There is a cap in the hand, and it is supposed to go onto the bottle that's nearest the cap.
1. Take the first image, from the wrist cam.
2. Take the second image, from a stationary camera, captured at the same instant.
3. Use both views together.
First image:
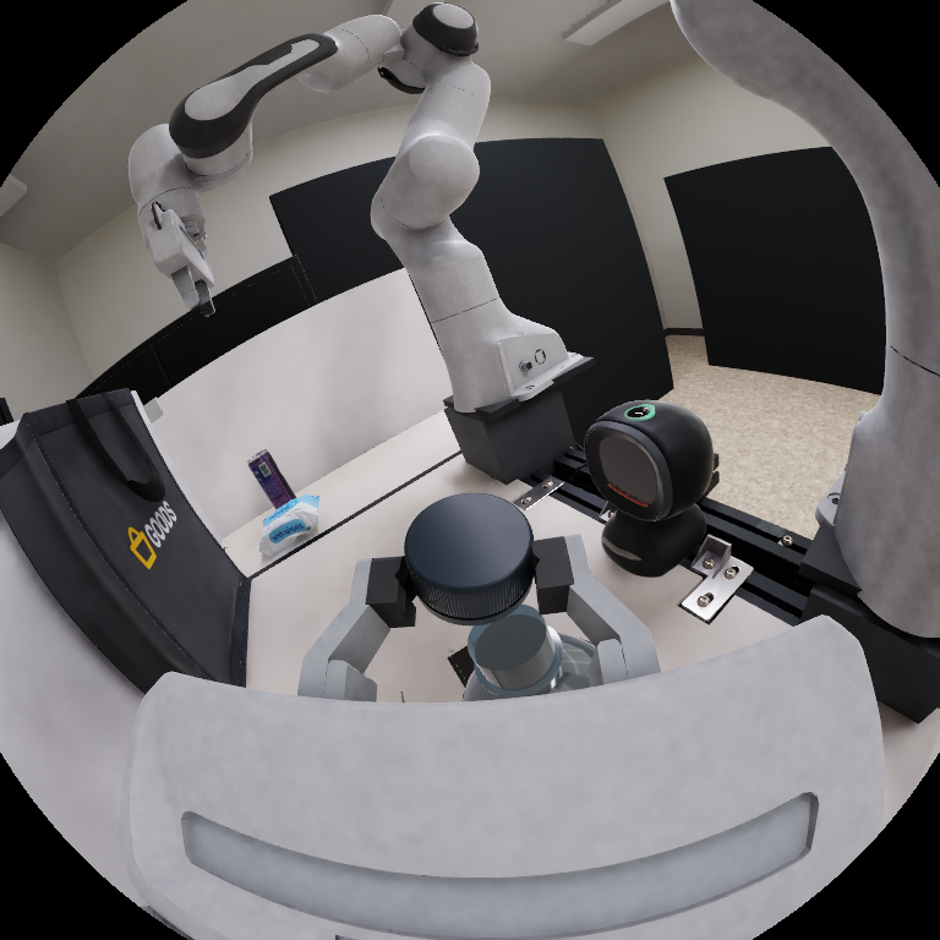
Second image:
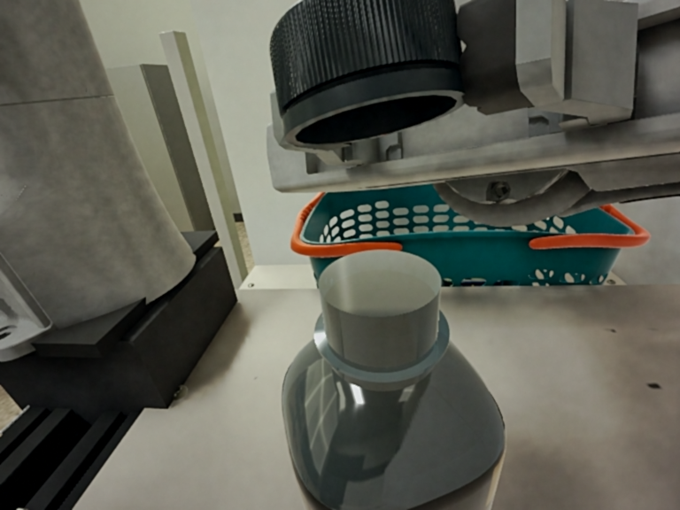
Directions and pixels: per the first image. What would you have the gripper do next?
Swing the cap's upper end 11° to the left and 15° away from the viewer, pivoting on its leading end. Move the cap 0.18 cm away from the viewer. Then guide it straight on.
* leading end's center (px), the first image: (473, 573)
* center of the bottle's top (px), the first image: (506, 635)
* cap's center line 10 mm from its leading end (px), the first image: (470, 554)
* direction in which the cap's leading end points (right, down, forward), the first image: [0.09, 0.78, 0.62]
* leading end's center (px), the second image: (373, 124)
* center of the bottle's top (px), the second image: (378, 277)
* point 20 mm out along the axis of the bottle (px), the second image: (375, 207)
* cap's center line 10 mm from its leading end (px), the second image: (365, 76)
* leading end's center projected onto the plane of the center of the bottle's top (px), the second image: (379, 274)
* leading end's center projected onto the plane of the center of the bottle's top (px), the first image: (507, 638)
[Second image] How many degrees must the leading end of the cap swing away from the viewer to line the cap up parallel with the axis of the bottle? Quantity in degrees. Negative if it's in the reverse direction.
17
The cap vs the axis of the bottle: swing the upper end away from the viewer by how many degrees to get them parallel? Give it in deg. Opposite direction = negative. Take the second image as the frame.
-17
